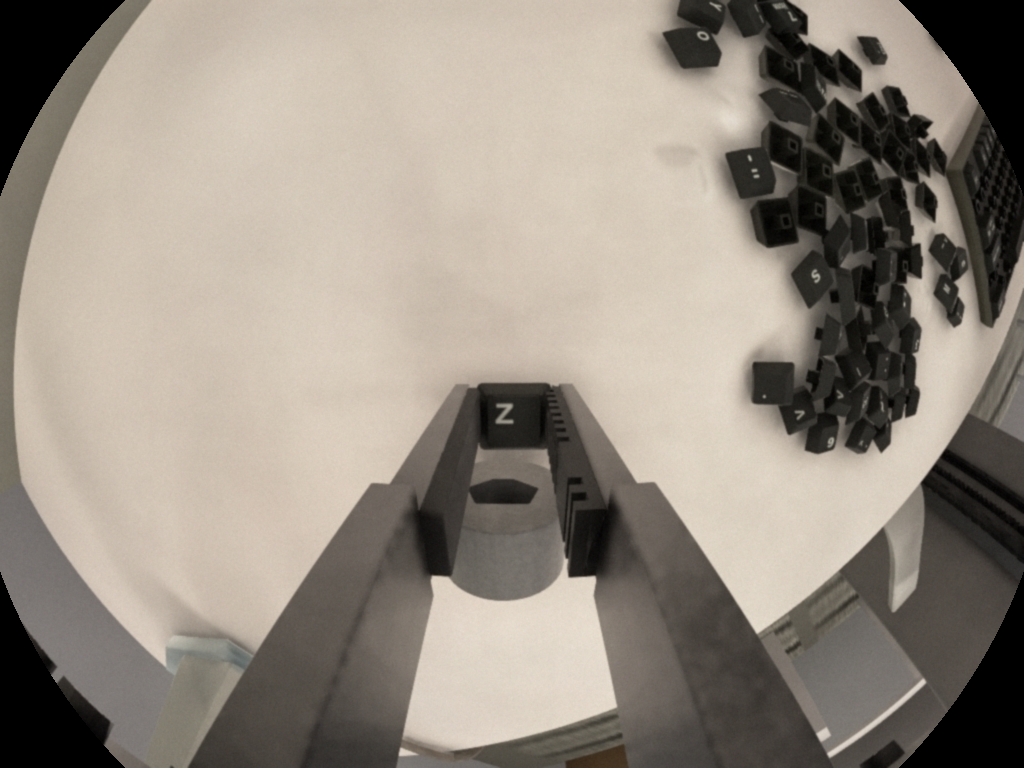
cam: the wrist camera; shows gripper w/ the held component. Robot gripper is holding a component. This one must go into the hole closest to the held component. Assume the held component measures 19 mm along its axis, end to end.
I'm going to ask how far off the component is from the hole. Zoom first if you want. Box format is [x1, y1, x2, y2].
[410, 350, 590, 530]
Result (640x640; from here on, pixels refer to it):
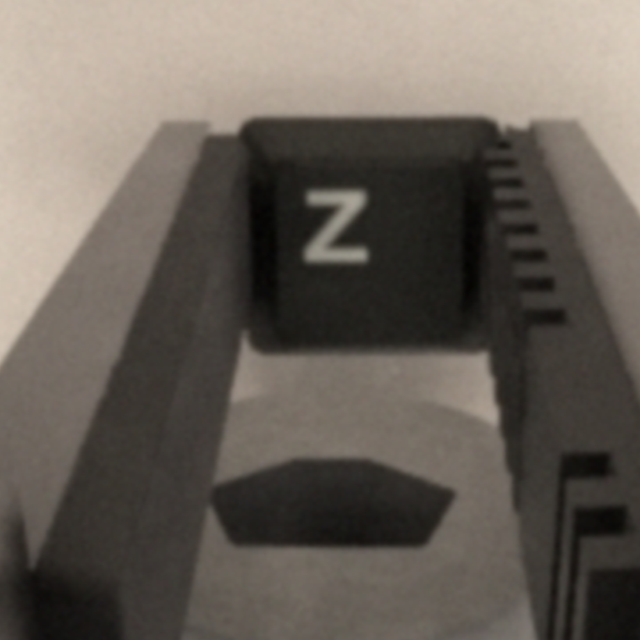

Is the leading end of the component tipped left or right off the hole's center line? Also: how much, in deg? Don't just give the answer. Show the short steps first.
Leading end at [370, 363]
10 mm back along its center line: [370, 237]
If it were straight, that would be at [371, 237]
The difference has a component of 1.6 px left
At about 14.18 px/mm, that's 1.6 / 14.18 = 0.1 mm
Its back end leans asin(0.1 / 10) = 1° that way, so its leading end points right
=> right, 1°

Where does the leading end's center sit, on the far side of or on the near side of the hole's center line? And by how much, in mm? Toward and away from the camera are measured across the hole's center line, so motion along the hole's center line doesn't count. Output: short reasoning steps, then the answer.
Leading end at [370, 363], hole at [329, 500]
Gap along the axis ≈ 9.9 mm
Pushed straight in, it lands at [369, 477]
Its miss has a component of 23.2 px to the far side
Scale that way ≈ 7.03 px/mm
Offset = 23.2 / 7.03 = 3.3 mm
=> far side, 3.3 mm

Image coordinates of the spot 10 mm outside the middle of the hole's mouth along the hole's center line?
[329, 383]

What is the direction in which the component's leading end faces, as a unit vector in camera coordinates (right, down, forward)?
[0.01, 0.96, 0.29]

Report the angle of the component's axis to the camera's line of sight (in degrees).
62°
